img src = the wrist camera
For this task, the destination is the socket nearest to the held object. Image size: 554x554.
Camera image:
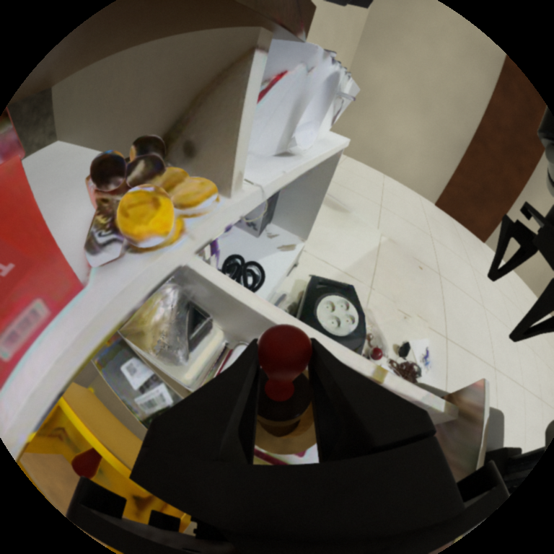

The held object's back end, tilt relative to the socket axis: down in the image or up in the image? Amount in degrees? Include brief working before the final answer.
Leading end at (278, 398)
50 mm back along its center line: (283, 361)
If it were straight, that would be at (299, 383)
The difference has a component of 22.7 px up in the image
At about 1.82 px/mm, that's 22.7 / 1.82 = 12.5 mm
Its back end leans asin(12.5 / 50) = 14° that way, so its leading end points down in the image
Answer: Up, 14°
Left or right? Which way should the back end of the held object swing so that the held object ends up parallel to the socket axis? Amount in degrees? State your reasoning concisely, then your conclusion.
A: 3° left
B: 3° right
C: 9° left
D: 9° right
Leading end at (278, 398)
50 mm back along its center line: (283, 361)
If it were straight, that would be at (299, 383)
The difference has a component of 15.0 px left
At about 1.88 px/mm, that's 15.0 / 1.88 = 8.0 mm
Its back end leans asin(8.0 / 50) = 9° that way, so its leading end points right
Answer: D
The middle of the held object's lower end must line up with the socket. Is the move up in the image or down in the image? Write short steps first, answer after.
Leading end at (278, 398), socket at (286, 408)
Gap along the axis ≈ 8.9 mm
Pushed straight in, it lands at (275, 400)
Its miss has a component of 7.9 px up in the image
Scale that way ≈ 1.27 px/mm
Offset = 7.9 / 1.27 = 6.2 mm
Answer: Down
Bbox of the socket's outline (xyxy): [255, 379, 316, 438]
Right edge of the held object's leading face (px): (309, 396)
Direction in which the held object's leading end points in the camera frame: [-0.05, 0.82, 0.58]
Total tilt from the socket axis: 17°
